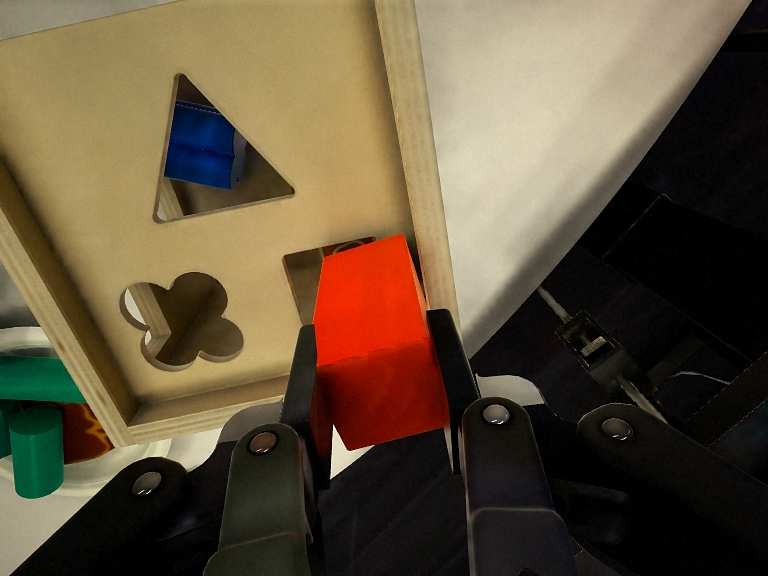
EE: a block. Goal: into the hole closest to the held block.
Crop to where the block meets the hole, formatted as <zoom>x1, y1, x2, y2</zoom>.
<zoom>230, 120, 570, 460</zoom>
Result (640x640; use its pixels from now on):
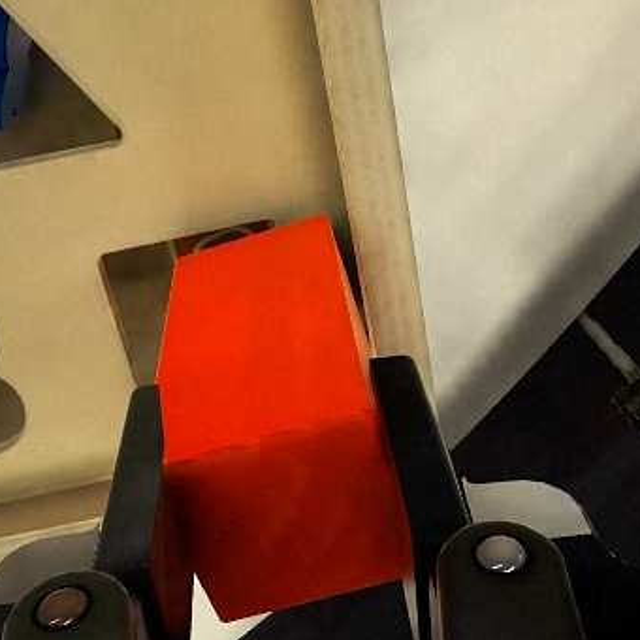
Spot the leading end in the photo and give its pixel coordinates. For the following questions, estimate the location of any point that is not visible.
[274, 300]
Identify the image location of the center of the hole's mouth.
[207, 319]
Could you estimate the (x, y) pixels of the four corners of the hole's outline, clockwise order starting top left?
[95, 255], [276, 217], [311, 377], [144, 411]
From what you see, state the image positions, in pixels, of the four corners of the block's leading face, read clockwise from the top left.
[173, 257], [325, 209], [368, 341], [228, 383]
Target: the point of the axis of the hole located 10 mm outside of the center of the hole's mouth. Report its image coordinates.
[206, 342]
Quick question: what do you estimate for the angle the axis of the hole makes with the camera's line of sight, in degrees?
25 degrees
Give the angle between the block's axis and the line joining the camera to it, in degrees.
28 degrees
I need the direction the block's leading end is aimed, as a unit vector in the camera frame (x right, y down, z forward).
[-0.05, -0.49, 0.87]
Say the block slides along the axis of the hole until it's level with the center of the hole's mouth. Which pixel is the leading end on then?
[272, 288]
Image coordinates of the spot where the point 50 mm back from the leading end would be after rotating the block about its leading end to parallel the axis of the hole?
[293, 453]
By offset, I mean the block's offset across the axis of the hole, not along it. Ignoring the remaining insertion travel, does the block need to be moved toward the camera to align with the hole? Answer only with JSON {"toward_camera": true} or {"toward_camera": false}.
{"toward_camera": false}
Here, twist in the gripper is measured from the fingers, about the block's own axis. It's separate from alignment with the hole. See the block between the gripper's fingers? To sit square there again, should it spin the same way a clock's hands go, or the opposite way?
It should spin the same way as a clock's hands, by 11°.
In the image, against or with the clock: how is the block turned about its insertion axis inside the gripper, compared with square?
against the clock
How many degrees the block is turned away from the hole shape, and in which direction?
7° counterclockwise
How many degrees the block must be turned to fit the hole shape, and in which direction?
7° clockwise
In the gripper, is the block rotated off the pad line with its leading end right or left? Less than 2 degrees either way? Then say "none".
none
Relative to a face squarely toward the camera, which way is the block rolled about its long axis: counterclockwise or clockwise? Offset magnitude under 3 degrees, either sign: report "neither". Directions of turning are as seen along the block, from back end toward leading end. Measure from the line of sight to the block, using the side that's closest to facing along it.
Counterclockwise
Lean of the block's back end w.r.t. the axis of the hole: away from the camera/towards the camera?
Away
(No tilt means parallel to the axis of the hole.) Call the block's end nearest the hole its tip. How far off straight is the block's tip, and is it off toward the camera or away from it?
4°, toward the camera
